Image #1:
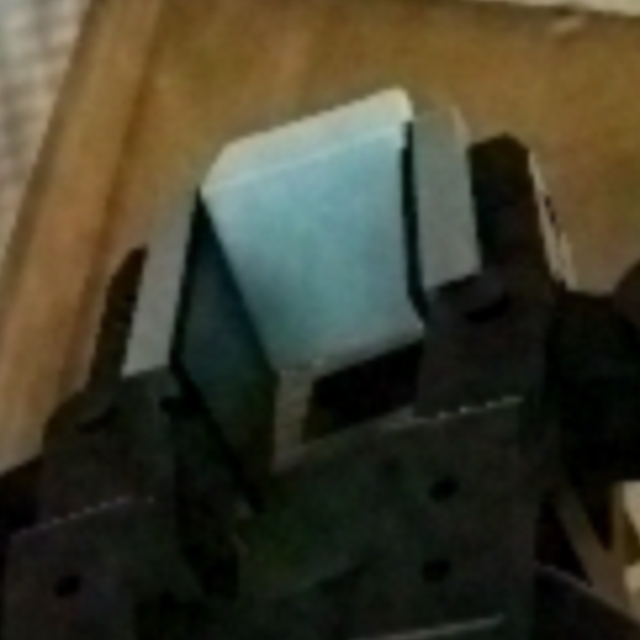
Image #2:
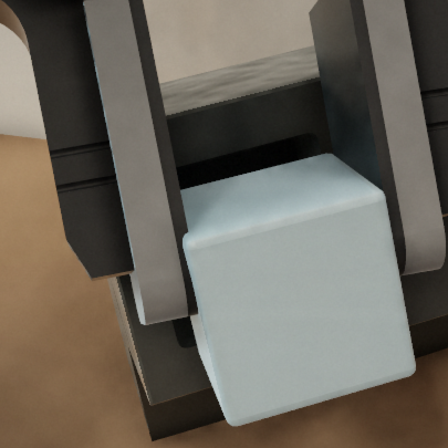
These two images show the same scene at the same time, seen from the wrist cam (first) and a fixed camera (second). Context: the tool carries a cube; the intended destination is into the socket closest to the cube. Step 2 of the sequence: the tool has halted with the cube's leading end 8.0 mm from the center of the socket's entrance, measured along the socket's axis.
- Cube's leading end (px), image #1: (375, 318)
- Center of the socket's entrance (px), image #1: (406, 374)
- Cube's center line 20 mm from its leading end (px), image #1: (316, 165)
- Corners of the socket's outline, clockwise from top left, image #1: (313, 379), (504, 307), (511, 367), (297, 446)
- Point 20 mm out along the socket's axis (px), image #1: (341, 226)
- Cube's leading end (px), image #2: (265, 255)
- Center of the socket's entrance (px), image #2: (247, 241)
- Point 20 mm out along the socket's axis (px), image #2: (284, 285)
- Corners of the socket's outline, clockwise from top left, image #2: (135, 178), (316, 130), (349, 299), (179, 350)
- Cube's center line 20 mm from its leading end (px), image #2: (298, 300)
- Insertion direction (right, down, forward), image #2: [-0.28, -0.27, 0.92]
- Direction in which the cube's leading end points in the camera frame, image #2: [-0.23, -0.26, 0.94]
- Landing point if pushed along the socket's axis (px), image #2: (251, 239)
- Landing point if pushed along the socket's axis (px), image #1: (401, 376)

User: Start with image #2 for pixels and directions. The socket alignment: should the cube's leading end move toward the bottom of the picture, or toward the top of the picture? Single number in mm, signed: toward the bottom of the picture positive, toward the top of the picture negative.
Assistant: 0.3

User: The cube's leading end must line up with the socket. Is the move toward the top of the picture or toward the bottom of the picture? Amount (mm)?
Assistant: Down, 0.3 mm

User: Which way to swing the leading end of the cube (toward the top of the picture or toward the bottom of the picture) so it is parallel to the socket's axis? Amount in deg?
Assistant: Up, 1 degree

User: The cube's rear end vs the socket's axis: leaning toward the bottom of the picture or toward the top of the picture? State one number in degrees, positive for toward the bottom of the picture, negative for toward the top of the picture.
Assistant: -1

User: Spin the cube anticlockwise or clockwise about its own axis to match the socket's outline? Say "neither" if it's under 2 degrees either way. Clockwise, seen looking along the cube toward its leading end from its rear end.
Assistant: neither

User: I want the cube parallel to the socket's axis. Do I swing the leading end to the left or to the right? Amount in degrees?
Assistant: Left, 3 degrees

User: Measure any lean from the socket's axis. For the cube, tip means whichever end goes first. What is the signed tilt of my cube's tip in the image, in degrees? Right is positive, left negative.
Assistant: 3°

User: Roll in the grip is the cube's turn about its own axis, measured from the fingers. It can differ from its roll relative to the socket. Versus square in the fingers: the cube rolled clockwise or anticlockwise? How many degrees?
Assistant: Anticlockwise, 5 degrees
